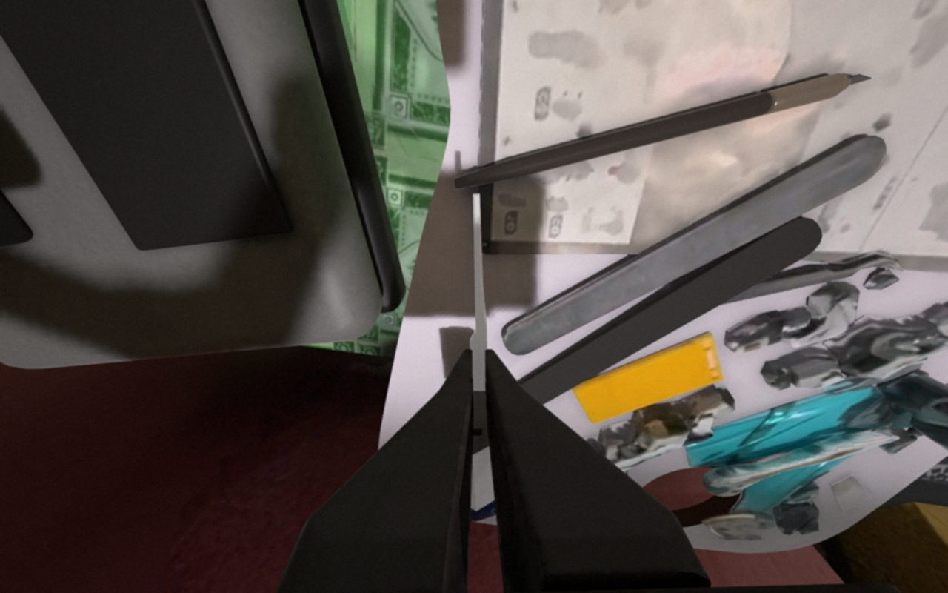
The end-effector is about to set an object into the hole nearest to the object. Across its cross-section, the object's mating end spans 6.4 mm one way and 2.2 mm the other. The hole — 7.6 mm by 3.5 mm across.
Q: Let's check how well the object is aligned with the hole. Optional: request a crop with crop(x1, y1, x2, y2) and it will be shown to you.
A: crop(380, 320, 550, 490)
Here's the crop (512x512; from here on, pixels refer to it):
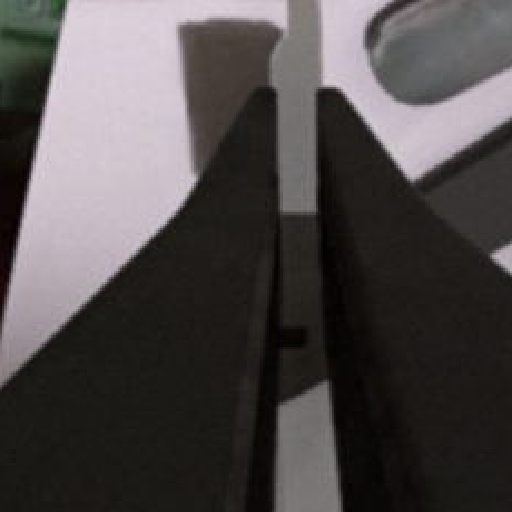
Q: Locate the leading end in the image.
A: [298, 211]
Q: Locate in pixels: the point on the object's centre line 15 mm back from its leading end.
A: [295, 105]
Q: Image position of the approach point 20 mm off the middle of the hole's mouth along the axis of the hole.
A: [273, 228]
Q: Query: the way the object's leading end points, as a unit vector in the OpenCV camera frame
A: [0.03, 0.95, 0.30]
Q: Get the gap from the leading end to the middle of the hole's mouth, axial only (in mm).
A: 22.7
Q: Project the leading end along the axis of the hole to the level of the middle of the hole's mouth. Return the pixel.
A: [304, 335]
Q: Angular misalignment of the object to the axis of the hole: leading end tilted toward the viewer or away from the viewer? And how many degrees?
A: 8° toward
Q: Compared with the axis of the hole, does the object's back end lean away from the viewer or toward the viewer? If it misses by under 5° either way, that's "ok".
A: away
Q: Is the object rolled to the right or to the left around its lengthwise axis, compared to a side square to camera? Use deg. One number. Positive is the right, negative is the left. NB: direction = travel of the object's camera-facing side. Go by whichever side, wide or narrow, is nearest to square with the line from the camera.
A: -2
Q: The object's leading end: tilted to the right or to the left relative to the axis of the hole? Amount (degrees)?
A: 1° left
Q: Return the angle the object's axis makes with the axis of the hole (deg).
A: 8
